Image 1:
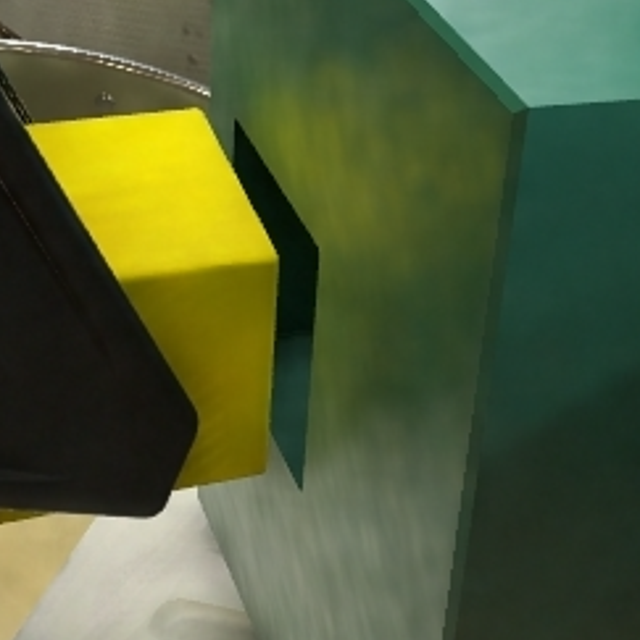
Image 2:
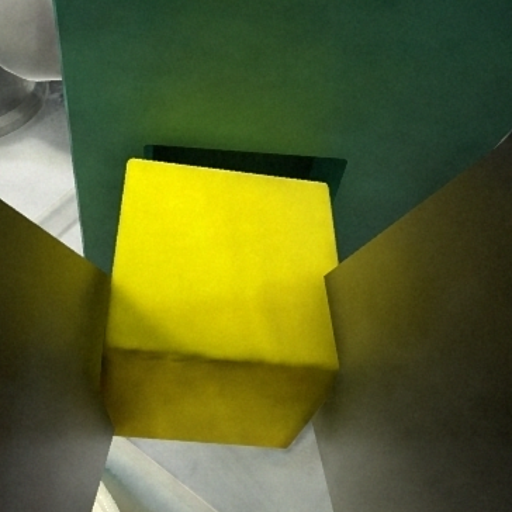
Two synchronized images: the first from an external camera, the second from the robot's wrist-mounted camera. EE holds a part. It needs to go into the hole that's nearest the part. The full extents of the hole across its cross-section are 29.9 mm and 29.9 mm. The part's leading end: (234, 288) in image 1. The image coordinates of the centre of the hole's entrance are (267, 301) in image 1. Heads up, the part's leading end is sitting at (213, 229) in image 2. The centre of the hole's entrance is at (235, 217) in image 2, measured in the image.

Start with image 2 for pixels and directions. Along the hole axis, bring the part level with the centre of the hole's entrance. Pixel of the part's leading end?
(213, 216)

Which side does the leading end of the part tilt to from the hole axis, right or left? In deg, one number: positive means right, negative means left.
-0.3

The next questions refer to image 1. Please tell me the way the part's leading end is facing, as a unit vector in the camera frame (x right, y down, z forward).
[0.91, -0.14, 0.40]

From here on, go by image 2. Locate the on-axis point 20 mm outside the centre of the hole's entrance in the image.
(236, 324)

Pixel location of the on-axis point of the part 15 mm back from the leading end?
(211, 311)

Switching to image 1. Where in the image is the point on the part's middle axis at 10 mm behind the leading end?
(142, 302)

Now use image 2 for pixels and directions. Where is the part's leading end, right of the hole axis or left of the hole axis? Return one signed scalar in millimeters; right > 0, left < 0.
-4

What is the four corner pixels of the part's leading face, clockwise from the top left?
(128, 155), (329, 181), (279, 285), (117, 268)

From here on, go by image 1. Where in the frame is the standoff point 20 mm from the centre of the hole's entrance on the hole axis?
(78, 323)

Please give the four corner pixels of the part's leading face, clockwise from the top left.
(201, 105), (281, 256), (268, 475), (197, 315)

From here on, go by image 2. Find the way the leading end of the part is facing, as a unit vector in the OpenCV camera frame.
[0.01, -0.78, 0.63]

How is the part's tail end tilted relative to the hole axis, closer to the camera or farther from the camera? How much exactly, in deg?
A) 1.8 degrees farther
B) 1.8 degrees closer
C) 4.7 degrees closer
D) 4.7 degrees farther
A

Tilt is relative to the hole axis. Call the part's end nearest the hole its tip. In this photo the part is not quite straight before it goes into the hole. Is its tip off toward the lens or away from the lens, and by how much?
Toward the lens, 1.8°

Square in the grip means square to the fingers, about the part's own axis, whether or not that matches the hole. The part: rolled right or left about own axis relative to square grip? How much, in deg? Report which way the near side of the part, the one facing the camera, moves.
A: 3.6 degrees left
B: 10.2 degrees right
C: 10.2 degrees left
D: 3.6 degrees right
B

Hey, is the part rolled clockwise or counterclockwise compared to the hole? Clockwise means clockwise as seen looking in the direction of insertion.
Clockwise

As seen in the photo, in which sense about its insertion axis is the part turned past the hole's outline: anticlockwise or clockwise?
clockwise

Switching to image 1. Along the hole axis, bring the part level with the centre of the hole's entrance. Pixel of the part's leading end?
(258, 286)

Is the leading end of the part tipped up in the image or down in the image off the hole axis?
Up

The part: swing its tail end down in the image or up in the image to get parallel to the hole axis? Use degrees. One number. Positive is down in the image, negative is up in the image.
-1.8
